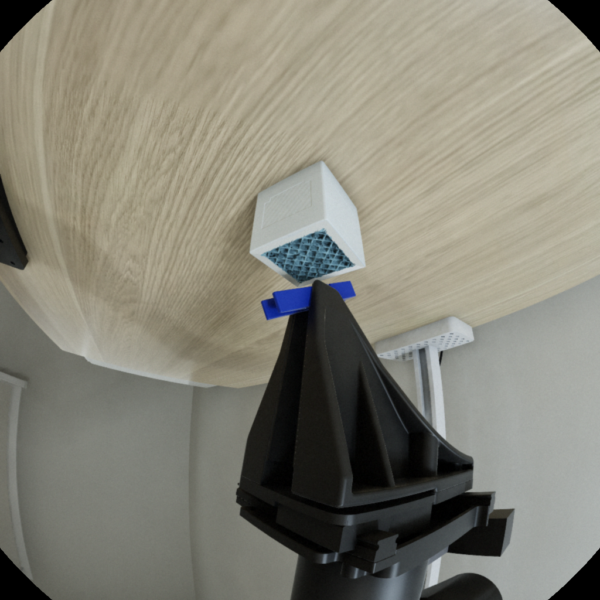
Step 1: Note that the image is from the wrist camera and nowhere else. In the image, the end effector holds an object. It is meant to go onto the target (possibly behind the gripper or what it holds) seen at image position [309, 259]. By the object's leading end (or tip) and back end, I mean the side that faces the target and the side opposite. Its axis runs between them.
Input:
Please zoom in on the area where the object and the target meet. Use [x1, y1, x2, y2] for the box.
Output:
[160, 130, 410, 380]
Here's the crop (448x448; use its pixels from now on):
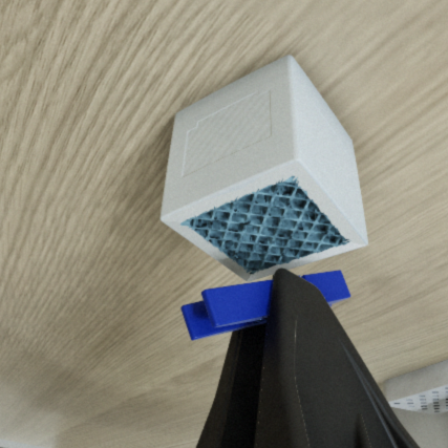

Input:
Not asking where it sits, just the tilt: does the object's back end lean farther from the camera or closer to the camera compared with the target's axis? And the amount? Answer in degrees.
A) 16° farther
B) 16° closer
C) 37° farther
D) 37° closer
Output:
A

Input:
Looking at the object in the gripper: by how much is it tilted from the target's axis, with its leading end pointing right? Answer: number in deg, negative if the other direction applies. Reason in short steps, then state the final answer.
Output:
Leading end at [270, 284]
10 mm back along its center line: [284, 324]
If it were straight, that would be at [270, 323]
The difference has a component of 14.4 px right
At about 4.39 px/mm, that's 14.4 / 4.39 = 3.3 mm
Its back end leans asin(3.3 / 10) = 19° that way, so its leading end points left
Final answer: -19
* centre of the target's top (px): [268, 231]
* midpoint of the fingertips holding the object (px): [283, 288]
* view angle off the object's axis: 79°
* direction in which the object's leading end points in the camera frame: [-0.33, -0.93, 0.17]
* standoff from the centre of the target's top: 14.7 mm
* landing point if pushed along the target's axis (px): [269, 232]
